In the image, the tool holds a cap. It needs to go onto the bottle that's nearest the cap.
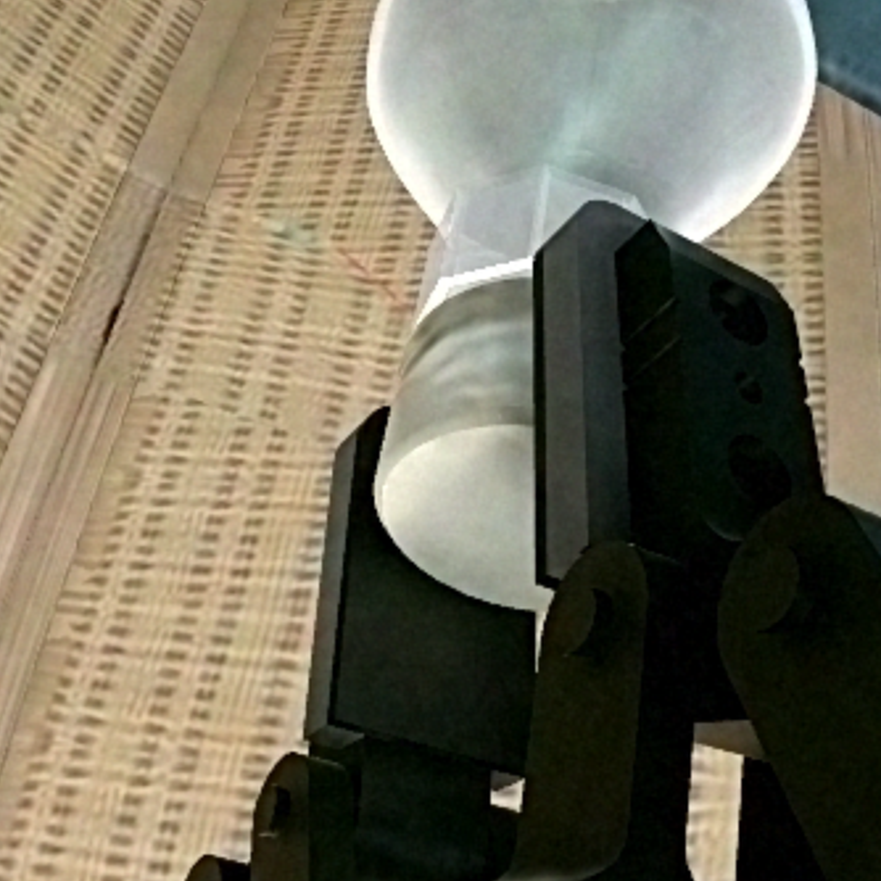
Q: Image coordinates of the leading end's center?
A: [554, 392]
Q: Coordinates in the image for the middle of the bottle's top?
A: [535, 345]
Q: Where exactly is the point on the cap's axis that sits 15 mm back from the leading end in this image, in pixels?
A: [536, 510]
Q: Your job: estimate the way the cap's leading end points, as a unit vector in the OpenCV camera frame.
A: [0.14, -0.65, 0.75]
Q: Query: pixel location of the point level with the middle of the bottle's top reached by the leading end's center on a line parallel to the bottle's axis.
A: [559, 354]
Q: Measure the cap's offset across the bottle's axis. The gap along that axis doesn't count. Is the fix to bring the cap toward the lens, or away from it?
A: Toward the lens, 0.9 mm.
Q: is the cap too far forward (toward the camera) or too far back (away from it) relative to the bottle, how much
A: too far back, 0.9 mm
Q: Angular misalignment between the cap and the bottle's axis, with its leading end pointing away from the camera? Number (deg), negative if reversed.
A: 4
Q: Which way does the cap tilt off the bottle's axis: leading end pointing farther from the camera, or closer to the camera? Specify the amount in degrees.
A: Farther, 4°
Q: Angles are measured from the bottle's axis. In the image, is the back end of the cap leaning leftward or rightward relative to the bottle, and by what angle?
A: Leftward, 2°
